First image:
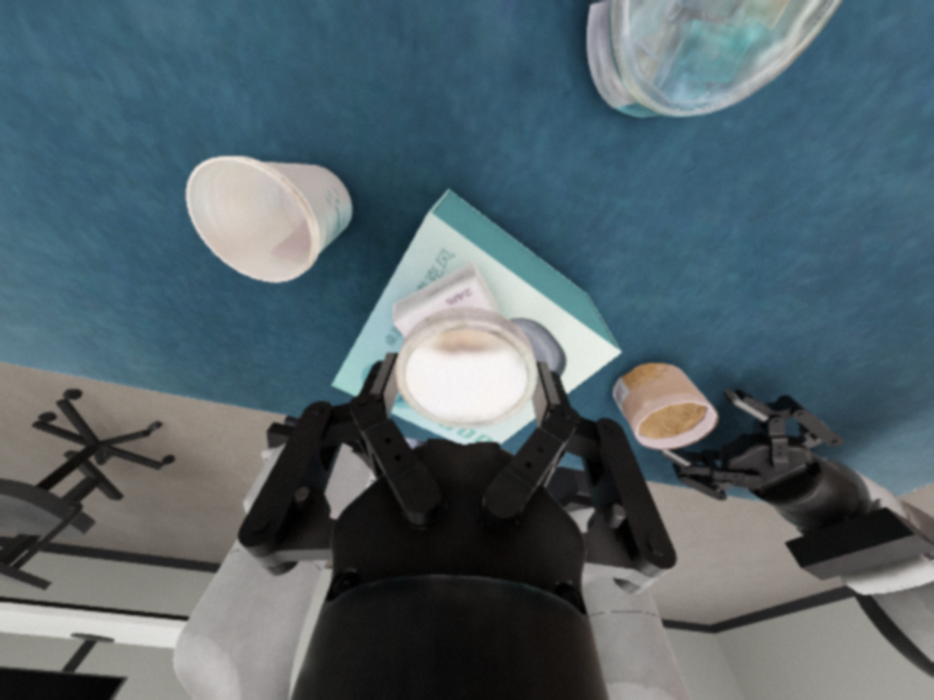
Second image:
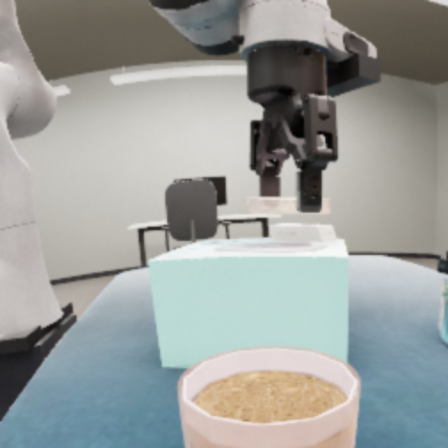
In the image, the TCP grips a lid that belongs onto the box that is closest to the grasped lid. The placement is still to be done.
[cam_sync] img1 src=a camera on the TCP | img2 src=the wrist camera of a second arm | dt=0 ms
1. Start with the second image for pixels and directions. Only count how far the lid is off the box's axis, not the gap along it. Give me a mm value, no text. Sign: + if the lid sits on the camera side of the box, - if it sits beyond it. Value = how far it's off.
-11.5
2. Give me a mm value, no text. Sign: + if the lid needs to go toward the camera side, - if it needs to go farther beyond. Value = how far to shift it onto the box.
11.5
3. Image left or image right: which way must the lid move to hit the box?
Image left
